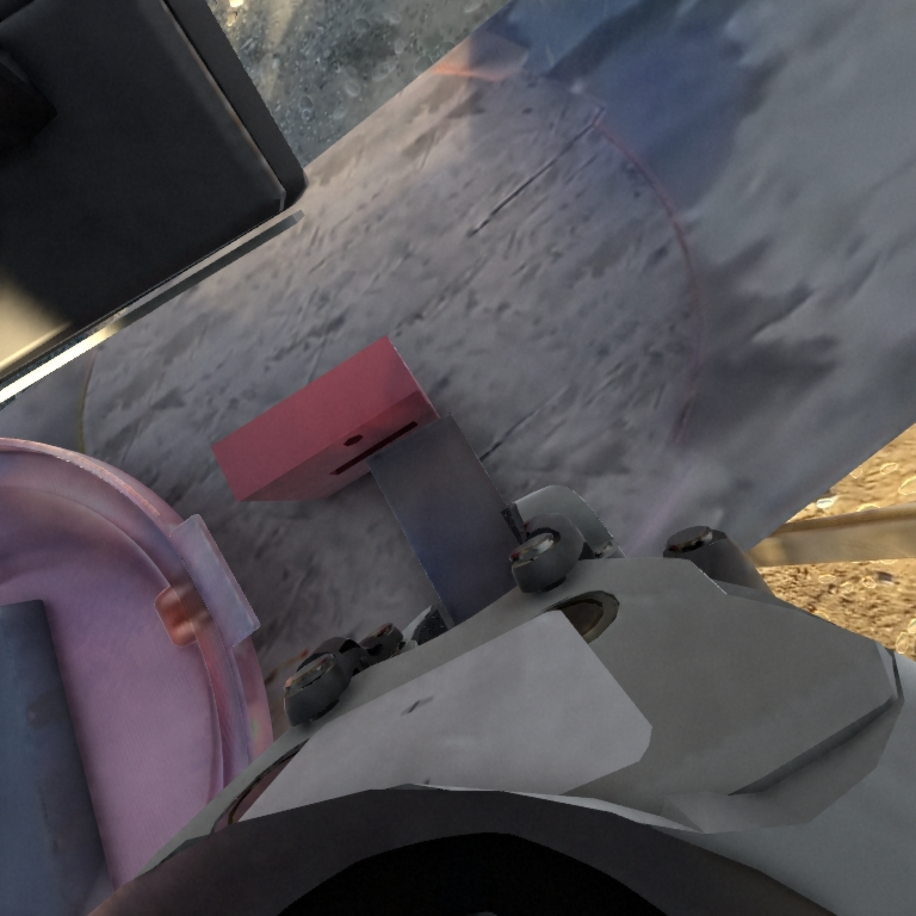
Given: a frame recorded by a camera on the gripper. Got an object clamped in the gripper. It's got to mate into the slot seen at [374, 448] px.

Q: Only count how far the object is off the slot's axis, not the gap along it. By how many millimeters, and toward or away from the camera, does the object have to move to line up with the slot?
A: 3.1 mm away from the camera.

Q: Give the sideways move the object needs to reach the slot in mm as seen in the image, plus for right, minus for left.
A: -15.3 mm
